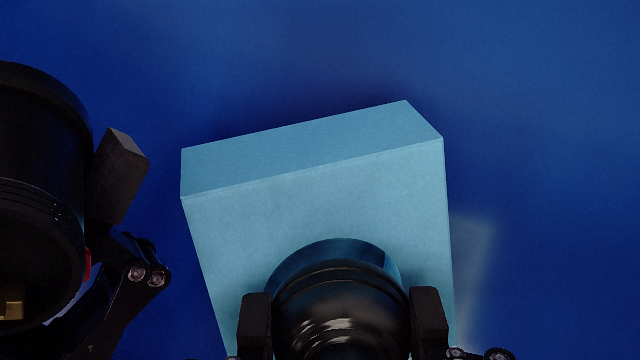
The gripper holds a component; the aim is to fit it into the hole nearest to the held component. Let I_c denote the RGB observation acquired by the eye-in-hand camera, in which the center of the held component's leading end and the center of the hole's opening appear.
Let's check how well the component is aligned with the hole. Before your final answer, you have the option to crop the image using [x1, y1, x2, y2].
[200, 110, 450, 360]
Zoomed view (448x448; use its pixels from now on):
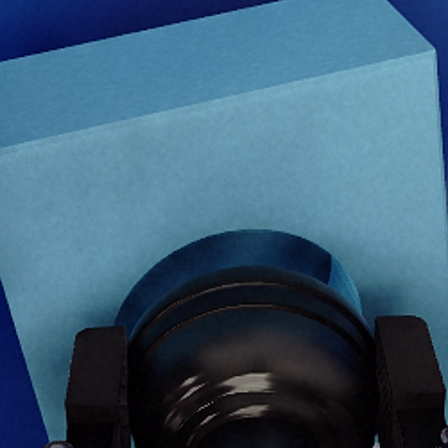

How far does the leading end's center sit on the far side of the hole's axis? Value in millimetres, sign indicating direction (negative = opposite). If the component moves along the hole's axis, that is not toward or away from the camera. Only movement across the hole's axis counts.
0.2

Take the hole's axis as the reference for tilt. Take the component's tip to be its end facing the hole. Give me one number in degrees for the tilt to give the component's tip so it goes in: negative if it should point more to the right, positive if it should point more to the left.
+10°

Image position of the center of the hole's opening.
(238, 340)

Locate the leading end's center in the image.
(250, 369)

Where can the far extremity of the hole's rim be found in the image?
(269, 431)

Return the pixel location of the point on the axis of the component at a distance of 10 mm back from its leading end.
(253, 411)

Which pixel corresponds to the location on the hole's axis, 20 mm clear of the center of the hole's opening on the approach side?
(265, 419)

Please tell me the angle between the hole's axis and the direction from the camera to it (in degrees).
39°

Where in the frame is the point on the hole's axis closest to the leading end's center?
(248, 369)

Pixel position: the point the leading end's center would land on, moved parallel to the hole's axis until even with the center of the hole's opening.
(240, 340)
